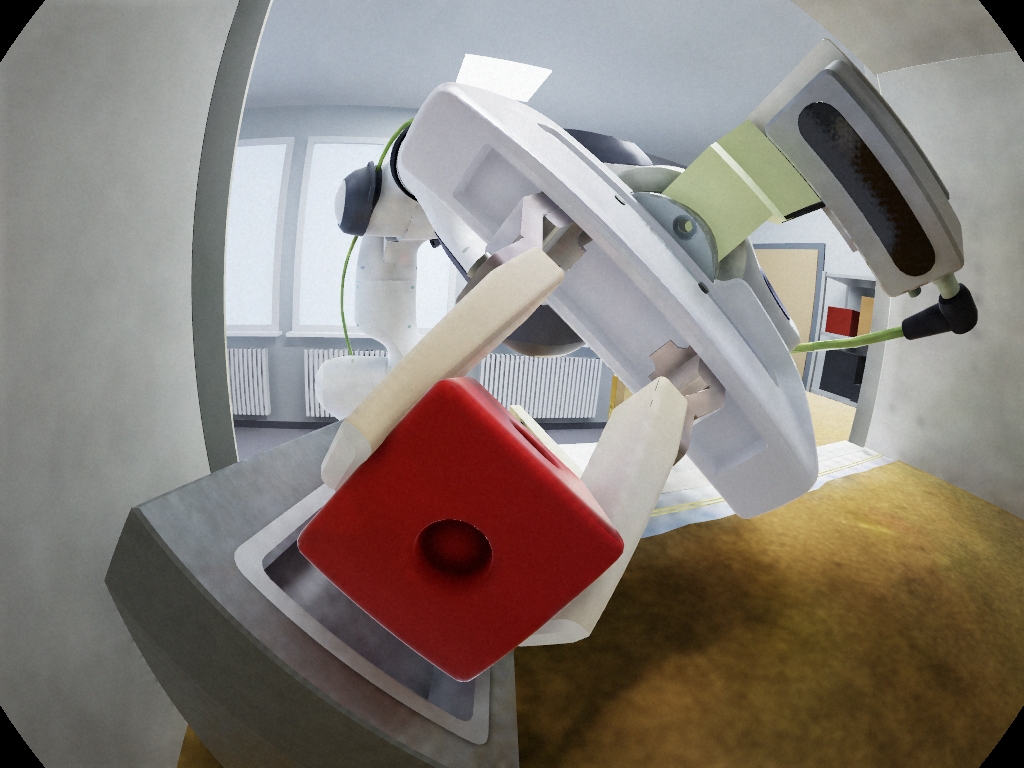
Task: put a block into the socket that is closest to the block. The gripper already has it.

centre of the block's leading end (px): [400, 576]
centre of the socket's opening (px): [395, 589]
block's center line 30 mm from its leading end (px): [516, 463]
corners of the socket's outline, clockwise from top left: [255, 564], [349, 483], [481, 597], [472, 726]
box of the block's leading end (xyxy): [287, 487, 475, 690]
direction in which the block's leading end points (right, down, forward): [-0.69, 0.72, 0.01]
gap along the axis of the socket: 0.0010 m
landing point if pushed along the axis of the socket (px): [397, 579]
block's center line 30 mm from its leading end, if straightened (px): [516, 463]
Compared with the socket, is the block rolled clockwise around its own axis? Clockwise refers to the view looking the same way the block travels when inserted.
yes
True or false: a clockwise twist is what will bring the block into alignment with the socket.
False
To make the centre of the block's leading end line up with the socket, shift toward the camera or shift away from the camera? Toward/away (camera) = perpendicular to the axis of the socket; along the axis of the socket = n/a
toward
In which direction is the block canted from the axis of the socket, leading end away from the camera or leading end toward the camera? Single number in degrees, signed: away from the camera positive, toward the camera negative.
-1
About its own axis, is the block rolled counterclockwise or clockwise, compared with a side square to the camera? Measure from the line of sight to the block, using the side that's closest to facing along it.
counterclockwise
